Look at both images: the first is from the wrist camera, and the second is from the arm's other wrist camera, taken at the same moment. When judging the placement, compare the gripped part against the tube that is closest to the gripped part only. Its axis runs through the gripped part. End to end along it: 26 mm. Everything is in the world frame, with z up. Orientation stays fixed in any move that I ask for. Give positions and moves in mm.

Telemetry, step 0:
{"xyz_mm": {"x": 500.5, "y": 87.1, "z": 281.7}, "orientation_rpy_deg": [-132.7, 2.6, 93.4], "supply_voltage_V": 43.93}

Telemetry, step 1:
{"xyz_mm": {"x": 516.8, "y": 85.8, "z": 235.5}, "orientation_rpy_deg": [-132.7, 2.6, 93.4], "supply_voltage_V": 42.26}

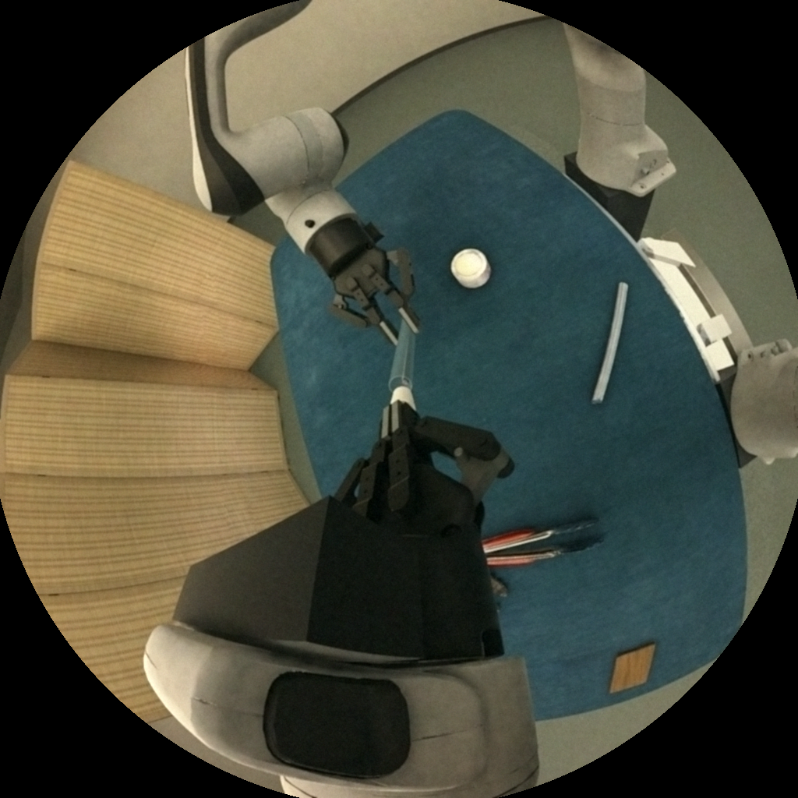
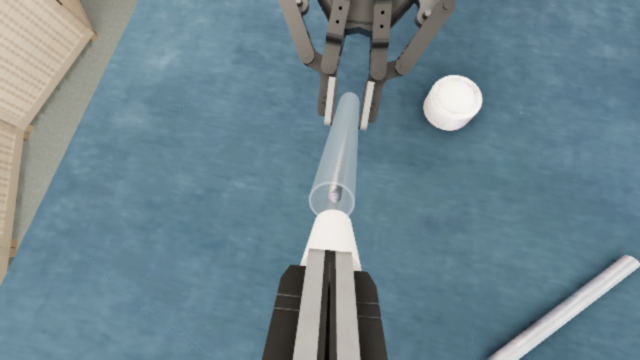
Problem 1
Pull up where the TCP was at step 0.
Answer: {"x": 500.5, "y": 87.1, "z": 281.7}
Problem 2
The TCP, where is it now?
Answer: {"x": 516.8, "y": 85.8, "z": 235.5}
